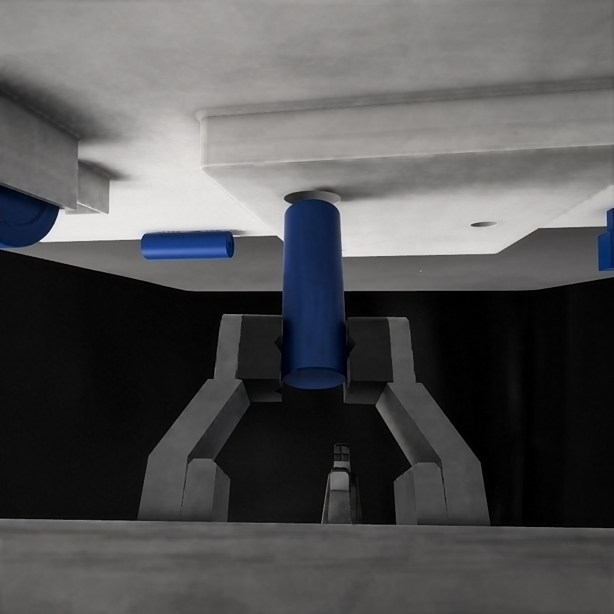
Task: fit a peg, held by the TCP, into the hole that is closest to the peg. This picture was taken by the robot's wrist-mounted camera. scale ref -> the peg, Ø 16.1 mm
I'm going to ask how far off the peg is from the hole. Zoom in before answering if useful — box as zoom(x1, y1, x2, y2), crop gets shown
zoom(180, 140, 450, 410)
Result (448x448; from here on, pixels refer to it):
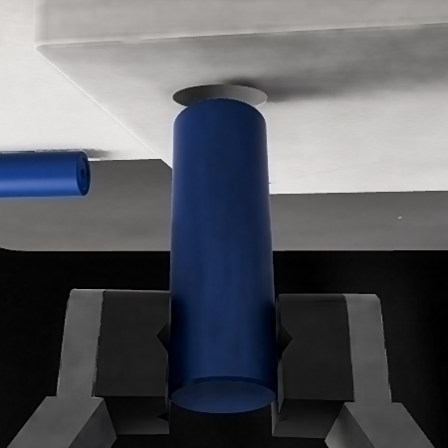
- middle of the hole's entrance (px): (220, 98)
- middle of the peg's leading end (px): (219, 126)
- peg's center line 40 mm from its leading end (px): (222, 340)
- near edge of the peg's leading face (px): (219, 95)
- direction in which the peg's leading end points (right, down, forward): [-0.01, -0.89, 0.45]
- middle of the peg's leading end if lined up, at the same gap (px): (220, 133)
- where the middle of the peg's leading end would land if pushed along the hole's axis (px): (219, 91)
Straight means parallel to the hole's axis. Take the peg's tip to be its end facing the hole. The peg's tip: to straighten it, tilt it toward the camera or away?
Toward, by 25°.
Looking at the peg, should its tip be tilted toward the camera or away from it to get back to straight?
toward
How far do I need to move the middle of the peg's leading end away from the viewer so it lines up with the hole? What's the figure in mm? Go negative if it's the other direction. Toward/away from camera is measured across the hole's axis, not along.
4.8
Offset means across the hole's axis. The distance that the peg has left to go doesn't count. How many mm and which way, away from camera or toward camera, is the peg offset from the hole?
4.8 mm toward the camera.
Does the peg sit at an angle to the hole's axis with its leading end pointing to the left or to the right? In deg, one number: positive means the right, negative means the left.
-1
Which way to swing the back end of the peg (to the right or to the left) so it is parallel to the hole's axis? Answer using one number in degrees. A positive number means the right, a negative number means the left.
-1
